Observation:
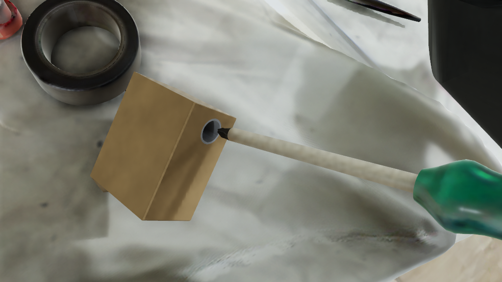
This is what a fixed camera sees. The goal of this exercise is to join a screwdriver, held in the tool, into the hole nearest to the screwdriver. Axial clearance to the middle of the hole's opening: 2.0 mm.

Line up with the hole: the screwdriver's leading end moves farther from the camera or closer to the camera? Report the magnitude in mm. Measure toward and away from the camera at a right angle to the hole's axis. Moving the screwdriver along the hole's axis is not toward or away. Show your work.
Leading end at (218, 130), hole at (211, 131)
Gap along the axis ≈ 2.0 mm
Pushed straight in, it lands at (214, 128)
Its miss has a component of 1.7 px farther from the camera
Scale that way ≈ 1.78 px/mm
Offset = 1.7 / 1.78 = 1.0 mm
So: closer, 1.0 mm
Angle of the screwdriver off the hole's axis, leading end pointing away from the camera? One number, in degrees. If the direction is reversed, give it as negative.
7
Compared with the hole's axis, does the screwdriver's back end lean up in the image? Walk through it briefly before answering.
Leading end at (218, 130)
50 mm back along its center line: (341, 164)
If it were straight, that would be at (337, 195)
The difference has a component of 28.1 px up in the image
At about 3.52 px/mm, that's 28.1 / 3.52 = 8.0 mm
Its back end leans asin(8.0 / 50) = 9° that way, so its leading end points down in the image
So: yes
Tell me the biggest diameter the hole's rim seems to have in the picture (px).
23 px
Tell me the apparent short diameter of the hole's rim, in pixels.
15 px
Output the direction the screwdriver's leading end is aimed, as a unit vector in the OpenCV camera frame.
[-0.74, -0.21, 0.65]
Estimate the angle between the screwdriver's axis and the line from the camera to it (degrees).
45 degrees
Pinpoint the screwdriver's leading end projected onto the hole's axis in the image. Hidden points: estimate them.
(215, 133)
